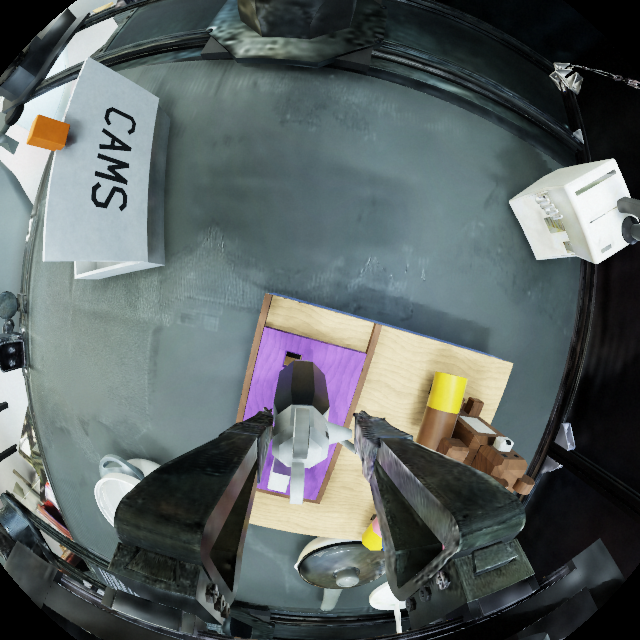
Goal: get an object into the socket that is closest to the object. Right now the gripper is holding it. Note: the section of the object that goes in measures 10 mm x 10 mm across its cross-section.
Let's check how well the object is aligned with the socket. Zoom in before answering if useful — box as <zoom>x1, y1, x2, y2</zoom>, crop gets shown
<zoom>250, 330, 350, 430</zoom>
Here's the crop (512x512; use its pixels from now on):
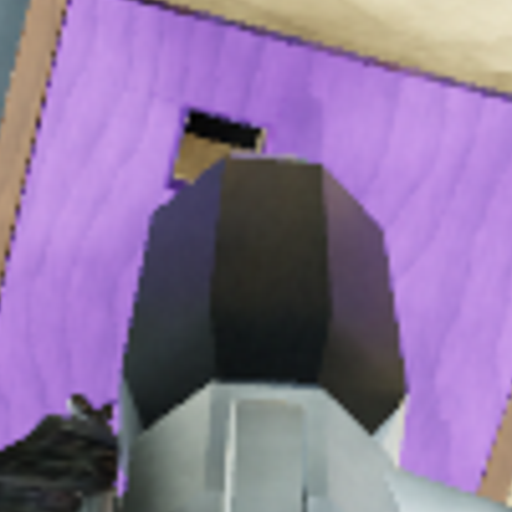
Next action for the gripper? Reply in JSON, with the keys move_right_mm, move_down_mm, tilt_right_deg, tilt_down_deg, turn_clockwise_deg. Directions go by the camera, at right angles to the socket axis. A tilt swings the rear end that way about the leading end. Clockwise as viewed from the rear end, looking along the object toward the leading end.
{"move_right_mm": -6.9, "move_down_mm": -0.4, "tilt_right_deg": 0, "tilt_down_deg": -8, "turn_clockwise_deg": 11}
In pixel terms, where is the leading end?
[267, 178]
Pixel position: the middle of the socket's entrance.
[217, 159]
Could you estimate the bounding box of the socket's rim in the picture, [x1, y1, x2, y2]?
[164, 107, 270, 210]
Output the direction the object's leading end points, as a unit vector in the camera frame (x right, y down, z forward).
[-0.05, -0.25, 0.97]
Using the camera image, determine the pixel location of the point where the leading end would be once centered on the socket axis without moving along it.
[213, 176]
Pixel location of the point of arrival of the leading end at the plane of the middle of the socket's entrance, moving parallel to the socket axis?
[268, 162]
